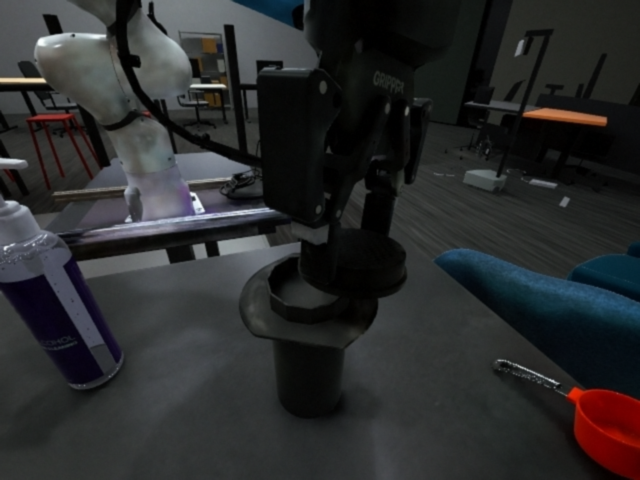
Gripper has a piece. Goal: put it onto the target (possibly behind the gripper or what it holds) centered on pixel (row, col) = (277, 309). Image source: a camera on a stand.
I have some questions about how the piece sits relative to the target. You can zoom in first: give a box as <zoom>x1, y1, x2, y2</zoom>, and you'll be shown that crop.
<zoom>200, 190, 470, 460</zoom>
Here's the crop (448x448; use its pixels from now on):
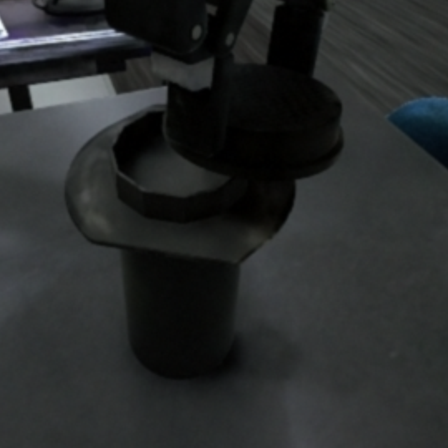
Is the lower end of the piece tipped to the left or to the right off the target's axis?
Left
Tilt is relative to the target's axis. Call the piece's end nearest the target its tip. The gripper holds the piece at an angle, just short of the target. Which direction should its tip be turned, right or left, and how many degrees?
Right, 3 degrees
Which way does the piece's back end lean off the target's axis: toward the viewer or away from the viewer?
Away
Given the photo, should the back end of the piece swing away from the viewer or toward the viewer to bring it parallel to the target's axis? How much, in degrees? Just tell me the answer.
8 degrees toward
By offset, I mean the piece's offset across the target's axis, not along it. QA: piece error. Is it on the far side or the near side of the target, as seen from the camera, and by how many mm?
Near side, 4.9 mm
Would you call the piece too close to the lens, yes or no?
Yes
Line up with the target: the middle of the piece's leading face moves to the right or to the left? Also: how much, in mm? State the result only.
29.9 mm left
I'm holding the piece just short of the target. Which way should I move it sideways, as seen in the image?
Left.
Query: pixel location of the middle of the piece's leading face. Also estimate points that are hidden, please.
(251, 131)
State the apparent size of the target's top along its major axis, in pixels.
142
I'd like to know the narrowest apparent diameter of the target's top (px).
90
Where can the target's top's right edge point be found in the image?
(252, 149)
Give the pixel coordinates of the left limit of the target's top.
(110, 142)
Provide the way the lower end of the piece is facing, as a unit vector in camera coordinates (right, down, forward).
[-0.07, 0.92, 0.39]
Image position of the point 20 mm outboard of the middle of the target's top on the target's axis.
(180, 108)
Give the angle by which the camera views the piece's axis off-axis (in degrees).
62
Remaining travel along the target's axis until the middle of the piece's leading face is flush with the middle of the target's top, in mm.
13.7 mm
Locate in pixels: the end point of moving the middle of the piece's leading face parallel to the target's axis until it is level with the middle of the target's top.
(248, 156)
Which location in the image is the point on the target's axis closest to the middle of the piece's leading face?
(180, 120)
